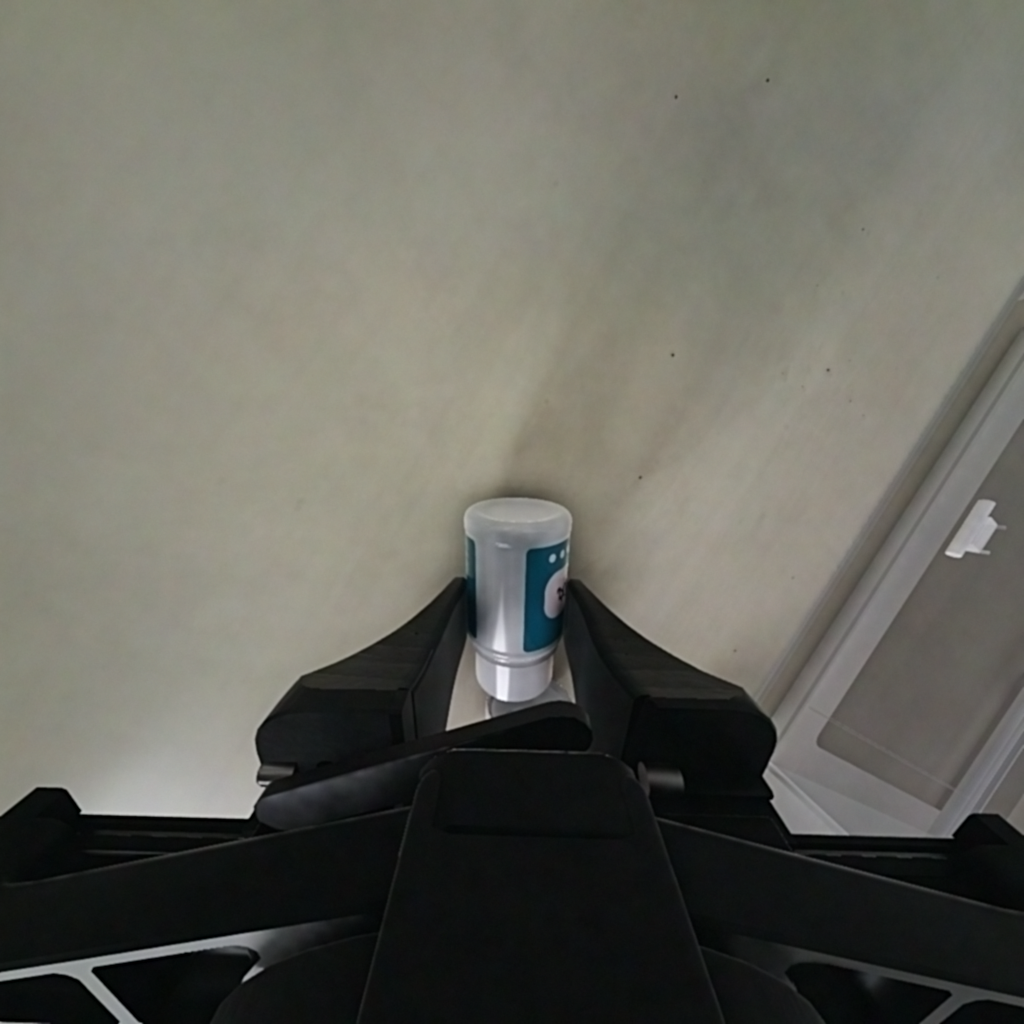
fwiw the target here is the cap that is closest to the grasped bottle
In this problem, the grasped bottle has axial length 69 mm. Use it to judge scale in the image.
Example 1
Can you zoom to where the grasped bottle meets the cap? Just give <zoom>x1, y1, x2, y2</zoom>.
<zoom>290, 330, 720, 760</zoom>
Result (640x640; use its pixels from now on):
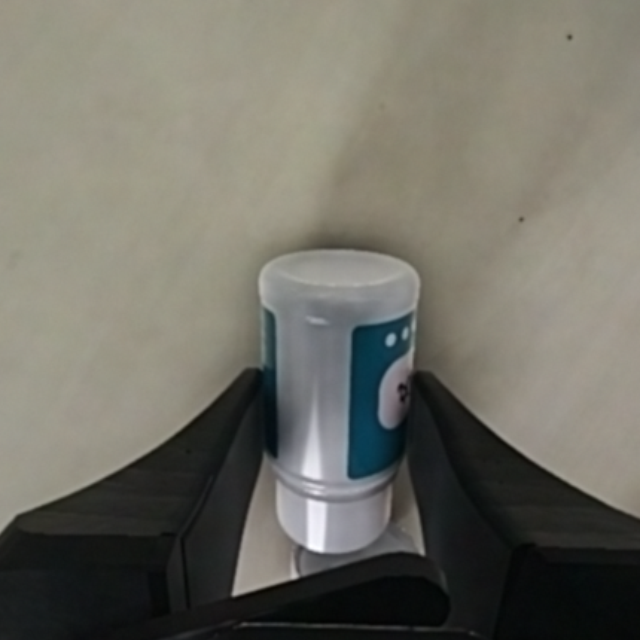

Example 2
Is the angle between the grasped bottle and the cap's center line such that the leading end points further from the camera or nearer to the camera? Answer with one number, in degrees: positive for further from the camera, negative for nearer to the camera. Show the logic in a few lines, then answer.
If it were straight, the grasped bottle would be seen about 54° from end-on
It's seen about 47° from end-on
Its rear end leans 54 - 47 = 7° nearer to the camera, so its leading end points further from the camera
Answer: 7

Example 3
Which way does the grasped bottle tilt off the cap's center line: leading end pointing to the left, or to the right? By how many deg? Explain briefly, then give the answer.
Leading end at [333, 504]
50 mm back along its center line: [337, 338]
If it were straight, that would be at [337, 329]
The difference has a component of 0.7 px to the right
At about 3.95 px/mm, that's 0.7 / 3.95 = 0.2 mm
Its rear end leans asin(0.2 / 50) = 0° that way
Answer: 0°

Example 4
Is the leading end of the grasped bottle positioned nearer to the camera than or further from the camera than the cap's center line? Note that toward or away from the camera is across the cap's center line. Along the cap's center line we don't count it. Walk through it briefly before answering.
Leading end at [333, 504], cap at [356, 552]
Gap along the axis ≈ 13.3 mm
Pushed straight in, it lands at [332, 547]
Its miss has a component of 3.9 px further from the camera
Scale that way ≈ 2.71 px/mm
Offset = 3.9 / 2.71 = 1.4 mm
Answer: Further

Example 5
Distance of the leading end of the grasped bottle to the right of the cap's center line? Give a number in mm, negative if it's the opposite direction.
-6.8

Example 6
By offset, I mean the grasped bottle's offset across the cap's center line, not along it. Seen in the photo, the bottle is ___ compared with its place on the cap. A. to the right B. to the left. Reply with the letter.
B
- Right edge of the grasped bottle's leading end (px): [389, 507]
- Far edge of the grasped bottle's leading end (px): [336, 466]
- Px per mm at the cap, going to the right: 3.6
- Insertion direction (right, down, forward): [-0.02, 0.99, 0.16]
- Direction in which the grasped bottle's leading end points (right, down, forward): [-0.02, 0.96, 0.27]
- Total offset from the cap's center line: 6.9 mm
